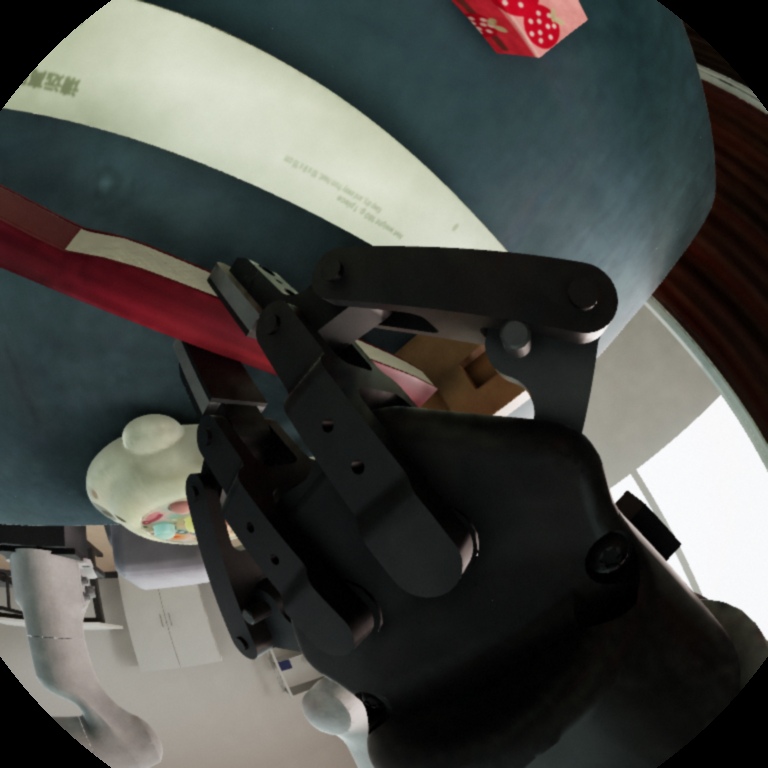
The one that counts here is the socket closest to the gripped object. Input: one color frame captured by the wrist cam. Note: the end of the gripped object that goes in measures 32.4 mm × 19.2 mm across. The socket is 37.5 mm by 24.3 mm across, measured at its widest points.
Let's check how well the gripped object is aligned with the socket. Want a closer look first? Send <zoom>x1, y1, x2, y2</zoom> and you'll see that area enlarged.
<zoom>340, 330, 490, 480</zoom>
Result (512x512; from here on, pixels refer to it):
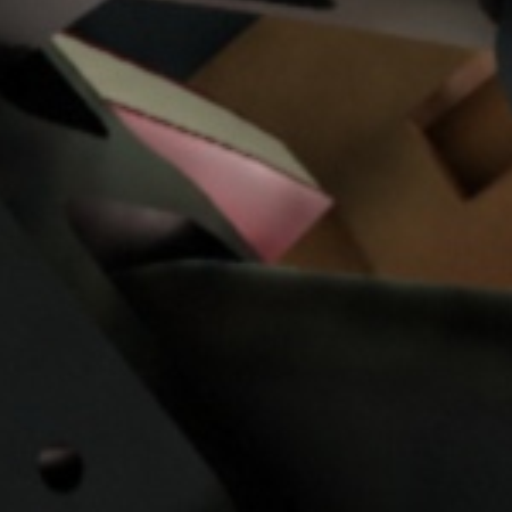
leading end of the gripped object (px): (248, 227)
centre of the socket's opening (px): (278, 280)
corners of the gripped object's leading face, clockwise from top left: (278, 136), (335, 202), (217, 319), (167, 250)
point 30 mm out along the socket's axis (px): (203, 251)
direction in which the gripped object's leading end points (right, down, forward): [0.55, 0.23, 0.80]
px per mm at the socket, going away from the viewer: 4.1
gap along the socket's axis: 19.9 mm
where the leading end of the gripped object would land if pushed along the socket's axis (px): (295, 248)
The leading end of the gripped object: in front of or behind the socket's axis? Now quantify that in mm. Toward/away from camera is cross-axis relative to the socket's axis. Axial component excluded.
in front, 0.8 mm
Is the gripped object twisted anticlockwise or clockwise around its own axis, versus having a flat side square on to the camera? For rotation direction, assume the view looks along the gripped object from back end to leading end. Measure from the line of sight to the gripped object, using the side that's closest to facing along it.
clockwise
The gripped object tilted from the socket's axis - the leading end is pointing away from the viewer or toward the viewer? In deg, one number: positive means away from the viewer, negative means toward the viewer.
2
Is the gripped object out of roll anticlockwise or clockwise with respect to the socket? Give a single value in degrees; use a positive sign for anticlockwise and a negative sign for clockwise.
8
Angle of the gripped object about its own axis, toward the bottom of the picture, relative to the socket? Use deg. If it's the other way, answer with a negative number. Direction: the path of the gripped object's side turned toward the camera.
-8
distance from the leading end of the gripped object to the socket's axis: 7.6 mm
